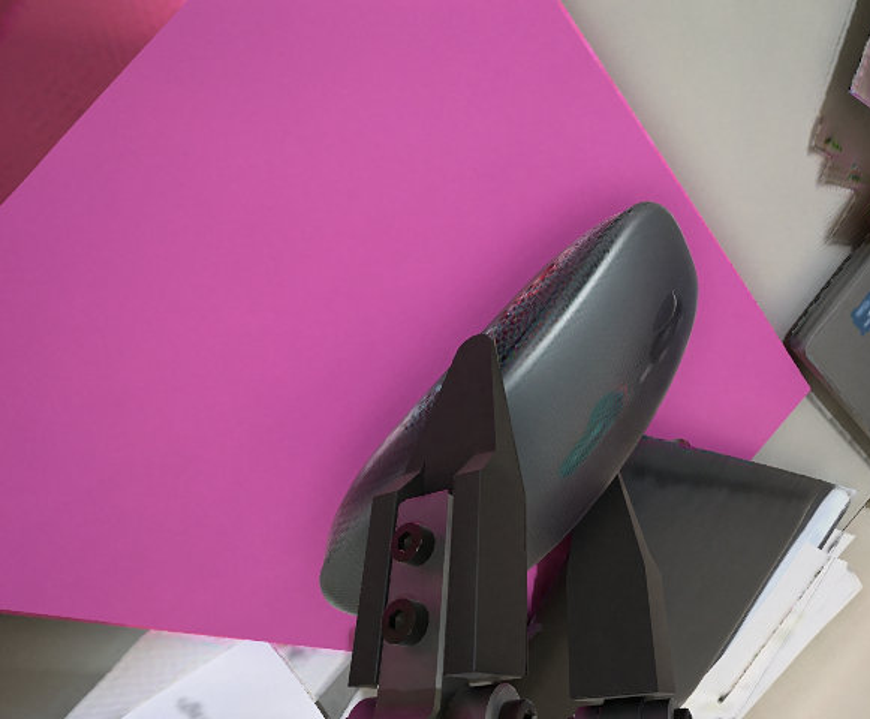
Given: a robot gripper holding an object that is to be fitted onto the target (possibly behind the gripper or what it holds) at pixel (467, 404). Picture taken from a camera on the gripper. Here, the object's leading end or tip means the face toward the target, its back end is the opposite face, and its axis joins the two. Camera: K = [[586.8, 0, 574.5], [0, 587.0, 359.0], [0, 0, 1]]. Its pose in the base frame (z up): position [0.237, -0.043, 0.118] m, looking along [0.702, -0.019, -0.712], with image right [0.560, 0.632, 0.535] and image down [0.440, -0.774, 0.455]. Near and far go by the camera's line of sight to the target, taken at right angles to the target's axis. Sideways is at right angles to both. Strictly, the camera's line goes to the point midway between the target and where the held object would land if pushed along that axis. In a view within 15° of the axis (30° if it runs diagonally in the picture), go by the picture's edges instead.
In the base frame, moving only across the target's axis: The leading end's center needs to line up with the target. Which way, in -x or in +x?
-x
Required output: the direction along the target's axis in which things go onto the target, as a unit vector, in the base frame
[0.00, 0.00, -1.00]
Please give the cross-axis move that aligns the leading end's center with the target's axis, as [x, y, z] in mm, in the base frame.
[-4.4, -9.4, 0.0]
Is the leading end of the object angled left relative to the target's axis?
yes
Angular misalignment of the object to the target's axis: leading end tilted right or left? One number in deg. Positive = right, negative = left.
-4
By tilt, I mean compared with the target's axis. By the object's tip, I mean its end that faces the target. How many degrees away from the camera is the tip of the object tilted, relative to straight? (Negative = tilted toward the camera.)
-5°
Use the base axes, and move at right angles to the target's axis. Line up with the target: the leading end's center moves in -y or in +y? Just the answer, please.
-y
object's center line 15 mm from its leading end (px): [557, 433]
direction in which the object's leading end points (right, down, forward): [-0.62, -0.46, 0.63]
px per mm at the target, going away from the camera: 3.1
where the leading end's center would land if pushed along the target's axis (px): [503, 382]
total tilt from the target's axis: 7 deg
